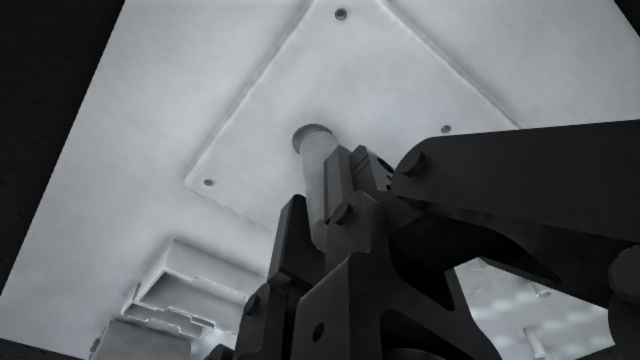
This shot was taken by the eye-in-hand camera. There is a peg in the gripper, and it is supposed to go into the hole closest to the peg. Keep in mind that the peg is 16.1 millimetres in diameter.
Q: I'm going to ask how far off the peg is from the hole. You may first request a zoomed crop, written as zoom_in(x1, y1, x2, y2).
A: zoom_in(250, 80, 350, 180)
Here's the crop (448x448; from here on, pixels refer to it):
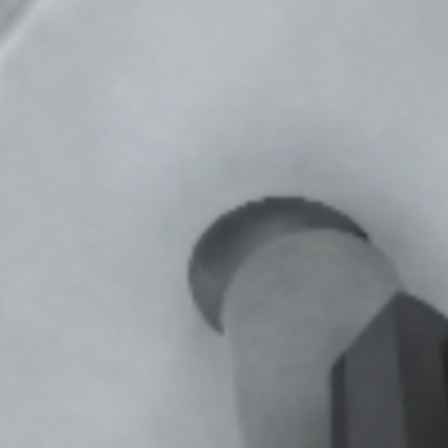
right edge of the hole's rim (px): (379,279)

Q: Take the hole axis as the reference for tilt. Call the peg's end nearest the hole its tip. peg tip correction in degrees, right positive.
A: 6

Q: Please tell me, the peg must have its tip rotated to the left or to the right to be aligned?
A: To the right.

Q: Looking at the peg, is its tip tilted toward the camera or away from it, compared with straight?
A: away

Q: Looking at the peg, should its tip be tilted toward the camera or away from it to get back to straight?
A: toward

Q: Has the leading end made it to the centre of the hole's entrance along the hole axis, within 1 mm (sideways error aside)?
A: no
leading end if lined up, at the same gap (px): (284,332)
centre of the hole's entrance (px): (284,280)

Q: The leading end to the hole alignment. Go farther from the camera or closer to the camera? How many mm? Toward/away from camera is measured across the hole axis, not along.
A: 2.2 mm farther
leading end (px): (314,311)
